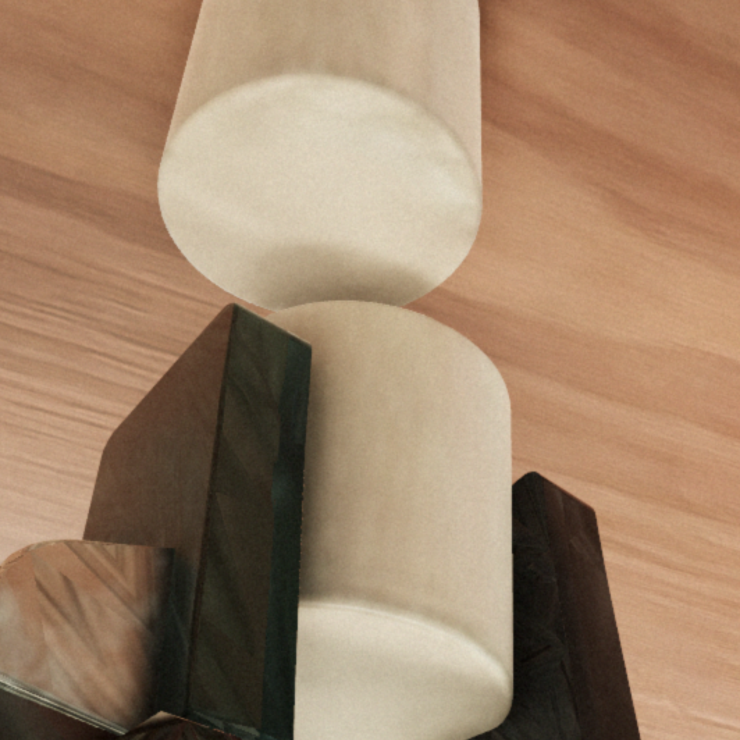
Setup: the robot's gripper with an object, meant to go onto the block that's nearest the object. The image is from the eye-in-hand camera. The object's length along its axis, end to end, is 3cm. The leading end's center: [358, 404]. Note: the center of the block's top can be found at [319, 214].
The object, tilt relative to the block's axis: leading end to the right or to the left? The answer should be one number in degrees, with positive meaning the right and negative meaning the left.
2.1
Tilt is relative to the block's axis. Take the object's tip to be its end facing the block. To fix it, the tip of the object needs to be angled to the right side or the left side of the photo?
It needs to be angled to the left side.
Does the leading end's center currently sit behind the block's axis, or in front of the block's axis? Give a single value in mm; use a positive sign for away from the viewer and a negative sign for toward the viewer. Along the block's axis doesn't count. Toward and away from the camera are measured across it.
16.3
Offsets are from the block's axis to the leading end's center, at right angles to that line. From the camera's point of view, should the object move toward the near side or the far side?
Toward the near side.
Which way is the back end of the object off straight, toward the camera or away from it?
Toward the camera, by 3.0°.
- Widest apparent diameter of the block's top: 327 px
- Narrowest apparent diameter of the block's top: 241 px
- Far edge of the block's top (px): [313, 323]
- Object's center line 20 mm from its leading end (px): [339, 585]
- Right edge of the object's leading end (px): [508, 420]
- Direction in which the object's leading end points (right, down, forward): [0.08, -0.75, 0.65]
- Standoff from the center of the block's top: 8.3 mm
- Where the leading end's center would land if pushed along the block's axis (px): [362, 339]
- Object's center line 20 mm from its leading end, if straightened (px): [347, 592]
